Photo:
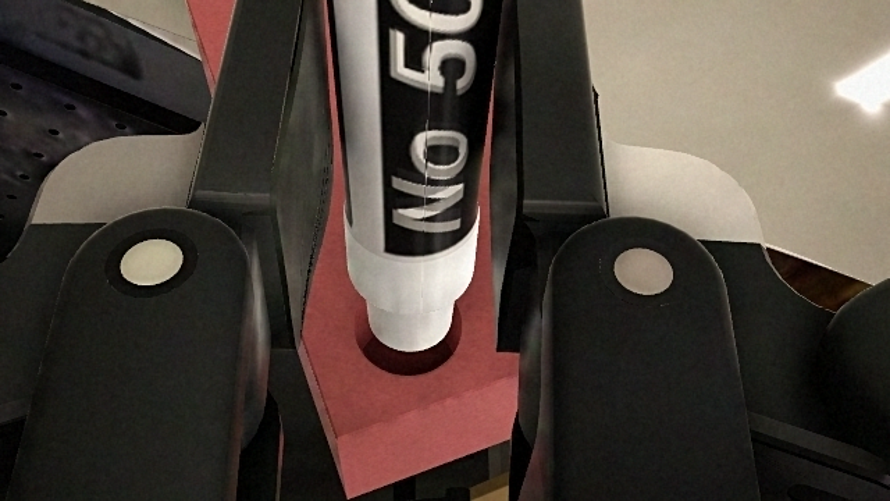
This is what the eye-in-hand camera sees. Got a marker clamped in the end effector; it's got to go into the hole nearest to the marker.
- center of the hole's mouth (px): [408, 325]
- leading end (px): [410, 316]
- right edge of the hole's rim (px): [462, 326]
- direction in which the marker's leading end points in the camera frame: [-0.04, 0.63, 0.78]
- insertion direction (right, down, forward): [-0.04, 0.50, 0.87]
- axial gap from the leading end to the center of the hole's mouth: 19 mm
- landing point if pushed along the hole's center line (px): [408, 367]
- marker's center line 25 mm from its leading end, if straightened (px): [412, 226]
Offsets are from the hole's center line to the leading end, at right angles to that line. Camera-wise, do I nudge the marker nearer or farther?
farther
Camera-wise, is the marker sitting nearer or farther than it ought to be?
nearer
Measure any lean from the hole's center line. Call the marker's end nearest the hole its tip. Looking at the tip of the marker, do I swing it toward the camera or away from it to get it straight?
Away
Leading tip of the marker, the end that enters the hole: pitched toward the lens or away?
Toward the lens
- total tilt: 9°
